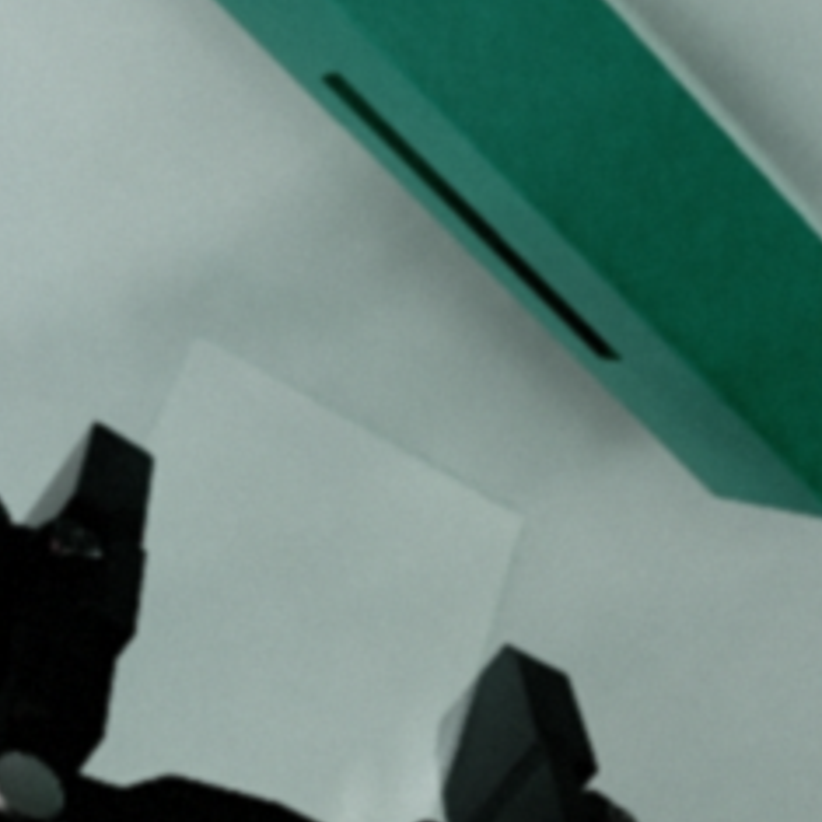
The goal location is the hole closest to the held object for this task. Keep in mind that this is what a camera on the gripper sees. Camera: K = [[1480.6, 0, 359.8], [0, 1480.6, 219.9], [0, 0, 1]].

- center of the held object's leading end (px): [367, 425]
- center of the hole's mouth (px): [475, 222]
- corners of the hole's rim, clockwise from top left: [319, 77], [336, 70], [624, 361], [601, 359]
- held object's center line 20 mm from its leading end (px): [312, 568]
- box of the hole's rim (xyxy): [319, 70, 624, 361]
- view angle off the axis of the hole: 70 degrees
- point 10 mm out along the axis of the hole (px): [429, 281]
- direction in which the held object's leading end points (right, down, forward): [0.33, -0.79, 0.51]
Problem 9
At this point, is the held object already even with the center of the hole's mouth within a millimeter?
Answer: no
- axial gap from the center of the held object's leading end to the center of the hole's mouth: 28.0 mm
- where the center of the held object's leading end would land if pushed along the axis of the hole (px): [494, 261]
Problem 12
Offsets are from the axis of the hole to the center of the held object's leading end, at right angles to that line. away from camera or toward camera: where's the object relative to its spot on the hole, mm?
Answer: away from camera, 7.3 mm
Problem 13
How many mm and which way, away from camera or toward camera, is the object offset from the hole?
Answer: 7.3 mm away from the camera.
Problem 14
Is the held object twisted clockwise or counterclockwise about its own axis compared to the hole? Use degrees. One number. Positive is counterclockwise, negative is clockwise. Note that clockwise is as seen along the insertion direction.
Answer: 7
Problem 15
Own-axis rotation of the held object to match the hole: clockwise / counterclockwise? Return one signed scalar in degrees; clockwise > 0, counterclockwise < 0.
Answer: 7
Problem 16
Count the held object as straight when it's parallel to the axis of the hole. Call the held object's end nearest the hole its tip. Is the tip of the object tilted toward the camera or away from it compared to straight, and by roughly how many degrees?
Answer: Away from the camera, 13°
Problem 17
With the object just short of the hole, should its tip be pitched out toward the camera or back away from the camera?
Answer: Out toward the camera
